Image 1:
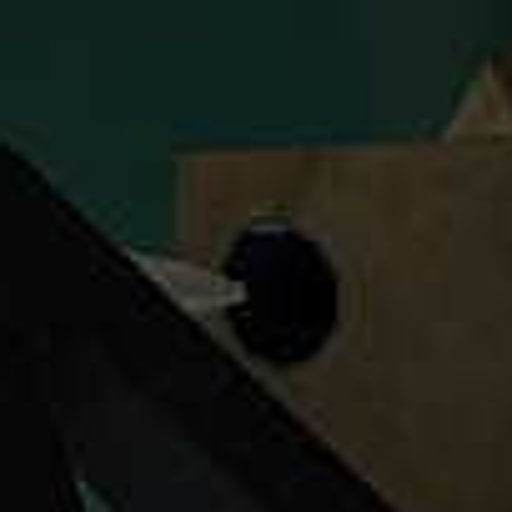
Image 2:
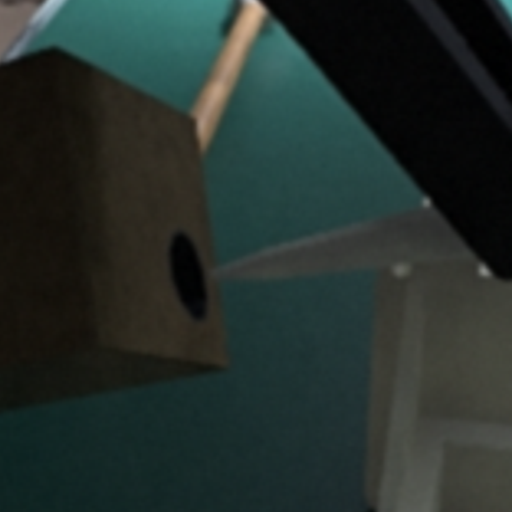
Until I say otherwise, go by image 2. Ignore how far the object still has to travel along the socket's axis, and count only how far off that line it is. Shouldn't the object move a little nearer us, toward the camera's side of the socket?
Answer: Yes

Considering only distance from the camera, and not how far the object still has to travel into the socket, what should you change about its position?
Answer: Move it closer to the camera

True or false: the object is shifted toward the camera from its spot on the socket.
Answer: False

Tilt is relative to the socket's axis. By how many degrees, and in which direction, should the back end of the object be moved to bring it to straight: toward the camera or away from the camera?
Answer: 1.7°, toward the camera

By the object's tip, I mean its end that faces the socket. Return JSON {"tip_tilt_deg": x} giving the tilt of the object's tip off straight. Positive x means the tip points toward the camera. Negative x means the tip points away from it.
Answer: {"tip_tilt_deg": 1.7}
